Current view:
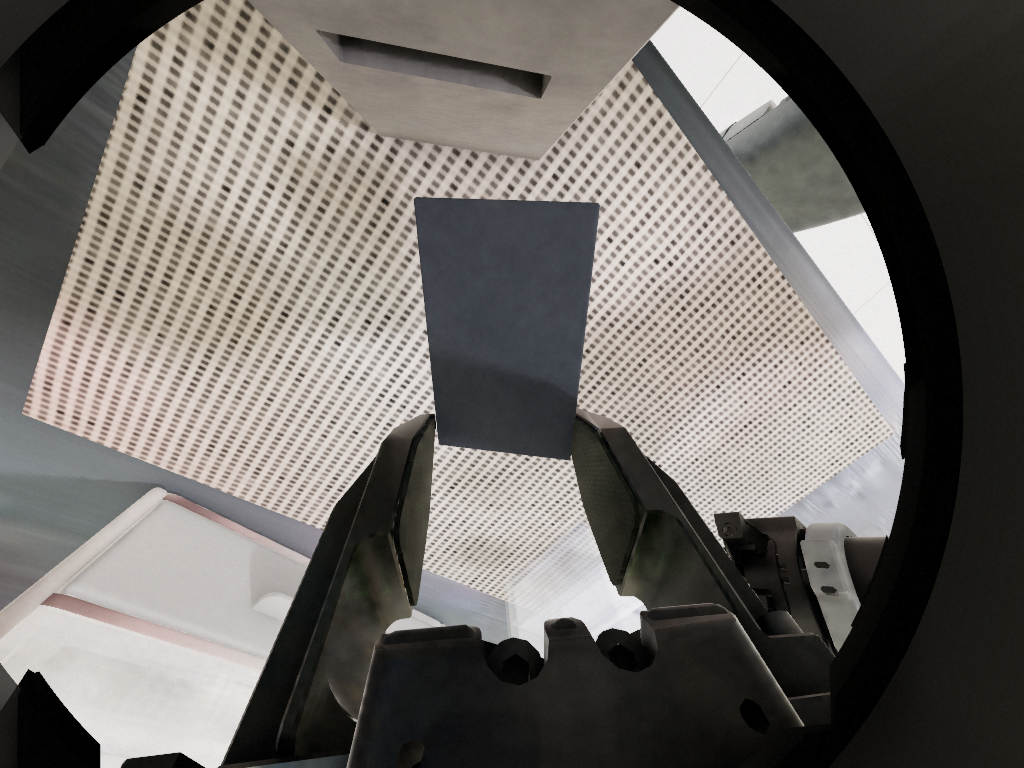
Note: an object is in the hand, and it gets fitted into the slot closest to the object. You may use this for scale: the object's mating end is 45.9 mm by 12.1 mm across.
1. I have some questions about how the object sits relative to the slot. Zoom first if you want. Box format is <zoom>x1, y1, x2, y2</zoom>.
<zoom>110, 0, 730, 620</zoom>
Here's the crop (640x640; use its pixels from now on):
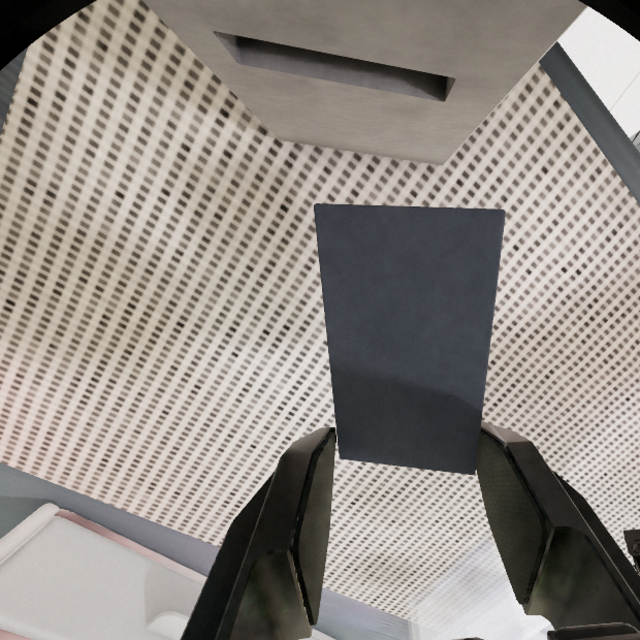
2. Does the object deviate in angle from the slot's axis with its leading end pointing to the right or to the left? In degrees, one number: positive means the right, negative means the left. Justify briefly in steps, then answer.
Leading end at (410, 208)
50 mm back along its center line: (405, 391)
If it were straight, that would be at (393, 391)
The difference has a component of 11.3 px to the right
At about 3.19 px/mm, that's 11.3 / 3.19 = 3.5 mm
Its tail end leans asin(3.5 / 50) = 4° that way, so its leading end points to the left
Answer: -4
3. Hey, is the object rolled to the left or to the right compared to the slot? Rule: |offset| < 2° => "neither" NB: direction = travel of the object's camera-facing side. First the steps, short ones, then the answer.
Across its leading end, its midline runs from (322, 205) to (503, 211)
Matched to the slot, that would run from (316, 203) to (498, 213)
So it's rolled about 14° to the left
Answer: Left
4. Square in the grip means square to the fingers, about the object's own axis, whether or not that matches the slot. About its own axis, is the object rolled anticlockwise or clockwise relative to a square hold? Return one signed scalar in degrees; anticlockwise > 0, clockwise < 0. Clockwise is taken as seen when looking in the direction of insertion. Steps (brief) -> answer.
Across its leading end, its midline runs from (322, 205) to (503, 211)
Square in the fingers, that would run from (316, 203) to (499, 212)
So it's rolled about 13° anticlockwise
Answer: +13
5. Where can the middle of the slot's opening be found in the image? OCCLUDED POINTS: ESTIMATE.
(343, 71)
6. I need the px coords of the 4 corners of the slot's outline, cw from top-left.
(211, 30), (456, 78), (444, 102), (238, 64)
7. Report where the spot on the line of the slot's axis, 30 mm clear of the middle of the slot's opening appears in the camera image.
(341, 227)
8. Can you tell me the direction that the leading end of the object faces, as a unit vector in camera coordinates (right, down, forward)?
[0.04, -0.91, -0.42]
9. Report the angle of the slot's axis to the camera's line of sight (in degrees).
72
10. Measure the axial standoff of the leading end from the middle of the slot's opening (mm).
23.9
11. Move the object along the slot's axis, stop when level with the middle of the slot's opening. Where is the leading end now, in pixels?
(421, 83)
